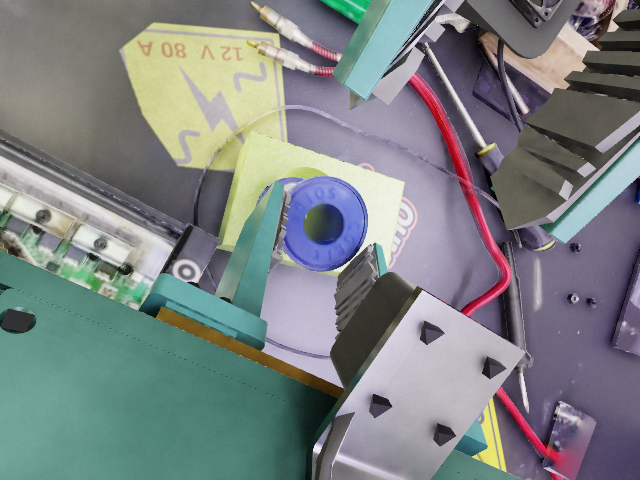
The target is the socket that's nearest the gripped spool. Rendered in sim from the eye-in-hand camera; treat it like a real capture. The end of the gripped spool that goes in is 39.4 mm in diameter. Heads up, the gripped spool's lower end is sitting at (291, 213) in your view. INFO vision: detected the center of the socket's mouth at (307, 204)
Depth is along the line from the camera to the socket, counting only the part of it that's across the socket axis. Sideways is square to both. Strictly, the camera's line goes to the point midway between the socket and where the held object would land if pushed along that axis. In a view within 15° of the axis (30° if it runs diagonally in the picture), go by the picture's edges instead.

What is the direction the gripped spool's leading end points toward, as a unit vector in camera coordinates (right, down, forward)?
[-0.31, -0.15, 0.94]
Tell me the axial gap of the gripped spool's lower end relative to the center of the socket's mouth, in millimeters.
8.7
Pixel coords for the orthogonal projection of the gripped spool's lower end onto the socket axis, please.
(312, 201)
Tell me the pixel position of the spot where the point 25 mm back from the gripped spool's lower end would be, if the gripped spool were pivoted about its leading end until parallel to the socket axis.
(305, 207)
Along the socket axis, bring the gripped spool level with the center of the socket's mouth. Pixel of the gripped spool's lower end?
(287, 215)
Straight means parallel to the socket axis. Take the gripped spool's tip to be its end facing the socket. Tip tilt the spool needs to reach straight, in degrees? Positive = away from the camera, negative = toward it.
-6°
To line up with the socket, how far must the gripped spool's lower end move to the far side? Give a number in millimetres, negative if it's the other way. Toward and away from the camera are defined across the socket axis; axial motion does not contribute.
13.3
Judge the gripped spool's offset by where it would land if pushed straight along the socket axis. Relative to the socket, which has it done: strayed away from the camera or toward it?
toward
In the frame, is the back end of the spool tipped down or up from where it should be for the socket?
down
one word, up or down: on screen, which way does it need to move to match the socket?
up
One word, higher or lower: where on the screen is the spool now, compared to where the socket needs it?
lower
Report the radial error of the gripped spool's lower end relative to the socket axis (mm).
13.3
